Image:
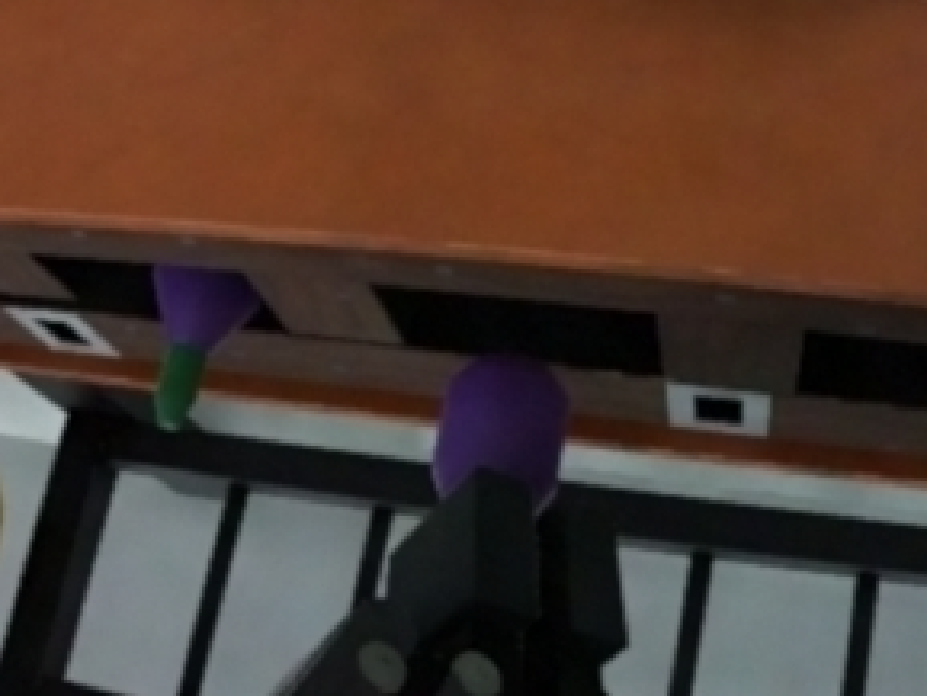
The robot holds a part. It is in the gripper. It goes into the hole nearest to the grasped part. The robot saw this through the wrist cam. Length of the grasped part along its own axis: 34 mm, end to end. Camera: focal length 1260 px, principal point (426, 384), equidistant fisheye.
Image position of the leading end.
(514, 372)
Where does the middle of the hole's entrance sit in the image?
(518, 333)
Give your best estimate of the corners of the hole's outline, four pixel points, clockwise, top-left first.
(358, 281), (657, 313), (665, 381), (400, 350)
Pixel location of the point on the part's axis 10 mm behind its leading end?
(500, 445)
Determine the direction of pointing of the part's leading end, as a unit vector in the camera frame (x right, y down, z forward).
[0.20, -0.88, 0.43]
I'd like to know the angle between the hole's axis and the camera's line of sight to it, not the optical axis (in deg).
68.4°
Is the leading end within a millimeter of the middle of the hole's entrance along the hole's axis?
No
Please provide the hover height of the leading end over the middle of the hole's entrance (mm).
6 mm
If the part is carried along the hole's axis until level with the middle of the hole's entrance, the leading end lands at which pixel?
(523, 325)
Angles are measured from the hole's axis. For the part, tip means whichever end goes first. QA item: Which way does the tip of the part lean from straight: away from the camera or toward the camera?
The tip leans 7.3° away from the camera.
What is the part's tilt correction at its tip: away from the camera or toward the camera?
The tip needs 7.3° toward the camera.
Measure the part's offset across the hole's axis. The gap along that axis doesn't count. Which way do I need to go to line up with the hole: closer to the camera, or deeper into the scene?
Deeper into the scene.
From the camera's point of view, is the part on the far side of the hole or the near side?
The near side
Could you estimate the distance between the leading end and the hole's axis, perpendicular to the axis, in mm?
3 mm
